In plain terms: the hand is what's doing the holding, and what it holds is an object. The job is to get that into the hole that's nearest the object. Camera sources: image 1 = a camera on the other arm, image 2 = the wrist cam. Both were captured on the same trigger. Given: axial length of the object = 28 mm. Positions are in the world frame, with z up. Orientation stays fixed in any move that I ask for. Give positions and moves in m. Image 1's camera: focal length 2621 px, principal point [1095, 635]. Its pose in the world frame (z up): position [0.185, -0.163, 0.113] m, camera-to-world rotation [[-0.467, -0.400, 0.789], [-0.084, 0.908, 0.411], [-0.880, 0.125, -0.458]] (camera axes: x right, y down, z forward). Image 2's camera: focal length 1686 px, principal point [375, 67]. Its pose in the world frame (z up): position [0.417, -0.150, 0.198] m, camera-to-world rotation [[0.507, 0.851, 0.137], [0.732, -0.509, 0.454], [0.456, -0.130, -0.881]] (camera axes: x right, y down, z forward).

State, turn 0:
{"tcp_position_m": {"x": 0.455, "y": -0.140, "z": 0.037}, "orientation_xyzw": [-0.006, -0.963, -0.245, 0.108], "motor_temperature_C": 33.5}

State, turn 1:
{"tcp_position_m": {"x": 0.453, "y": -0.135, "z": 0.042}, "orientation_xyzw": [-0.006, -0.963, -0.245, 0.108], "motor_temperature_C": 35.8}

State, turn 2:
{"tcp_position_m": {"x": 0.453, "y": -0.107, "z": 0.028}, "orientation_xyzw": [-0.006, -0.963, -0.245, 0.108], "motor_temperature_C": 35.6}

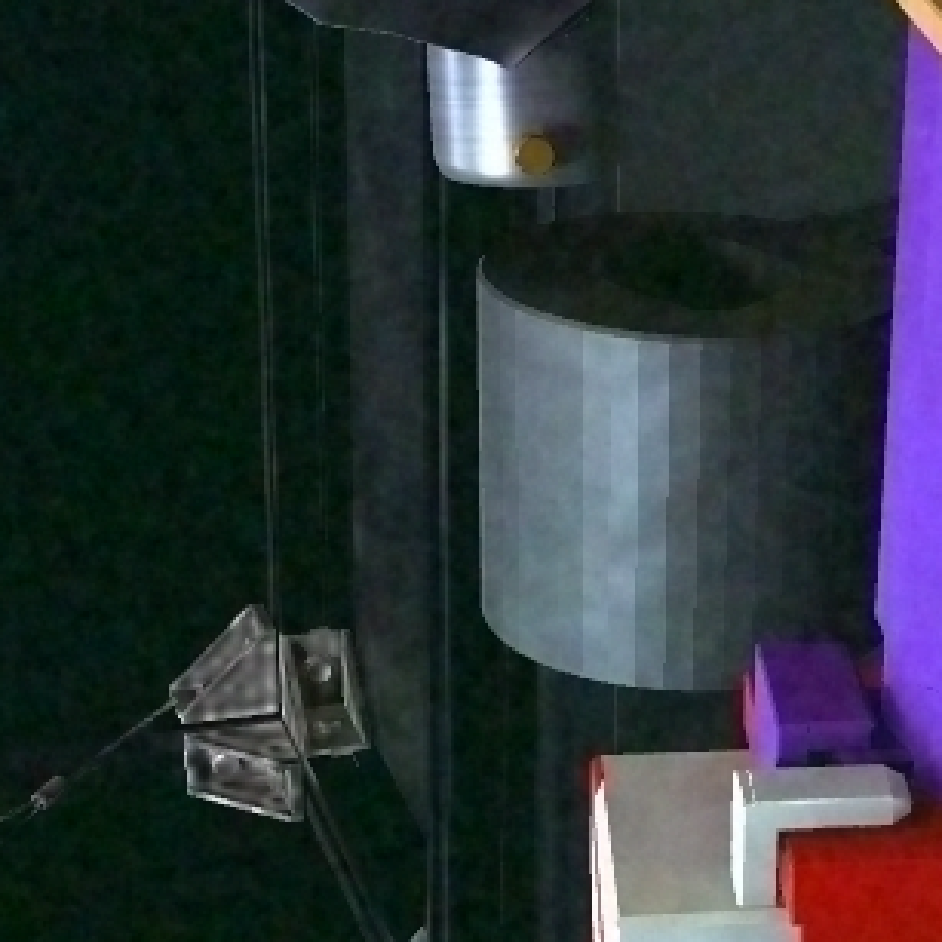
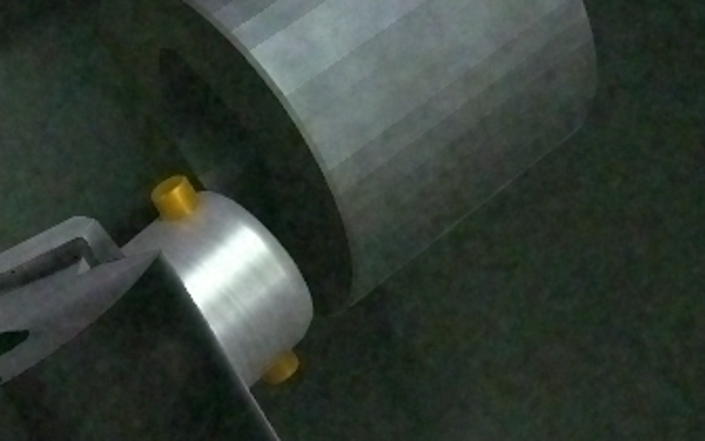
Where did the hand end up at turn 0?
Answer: {"x": 0.455, "y": -0.140, "z": 0.037}
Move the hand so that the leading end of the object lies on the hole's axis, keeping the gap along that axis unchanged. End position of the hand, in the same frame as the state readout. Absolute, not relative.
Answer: {"x": 0.444, "y": -0.107, "z": 0.012}
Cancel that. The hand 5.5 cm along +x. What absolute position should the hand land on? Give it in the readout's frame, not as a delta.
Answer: {"x": 0.508, "y": -0.107, "z": 0.028}
